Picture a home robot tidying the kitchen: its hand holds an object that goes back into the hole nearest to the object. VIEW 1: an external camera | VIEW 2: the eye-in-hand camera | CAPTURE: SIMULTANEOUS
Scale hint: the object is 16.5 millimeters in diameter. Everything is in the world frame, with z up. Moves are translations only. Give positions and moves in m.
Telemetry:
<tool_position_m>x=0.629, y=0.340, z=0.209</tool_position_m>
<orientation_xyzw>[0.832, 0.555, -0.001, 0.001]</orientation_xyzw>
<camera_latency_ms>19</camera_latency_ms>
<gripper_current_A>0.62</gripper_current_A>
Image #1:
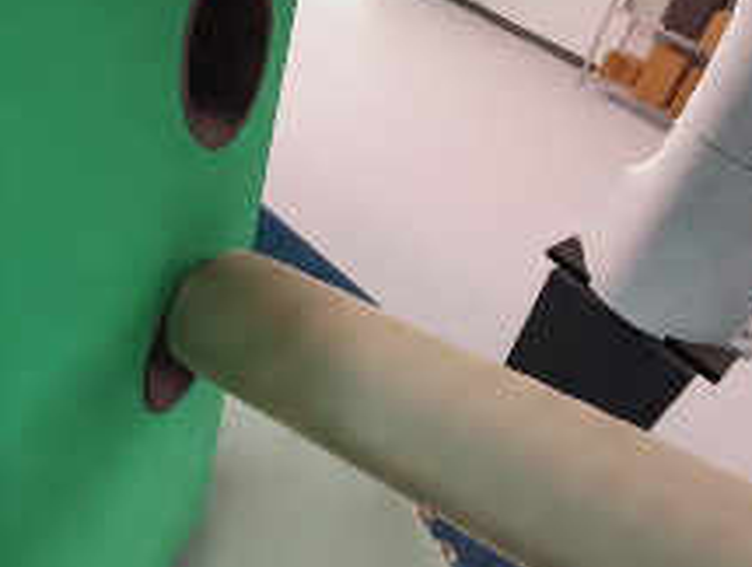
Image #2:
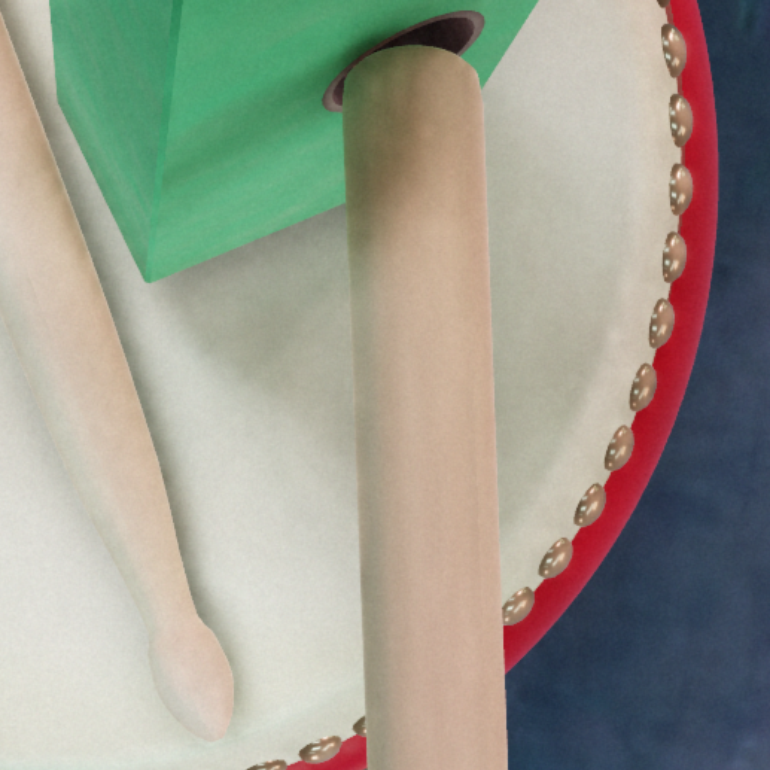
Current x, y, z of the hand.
x=0.629, y=0.340, z=0.209
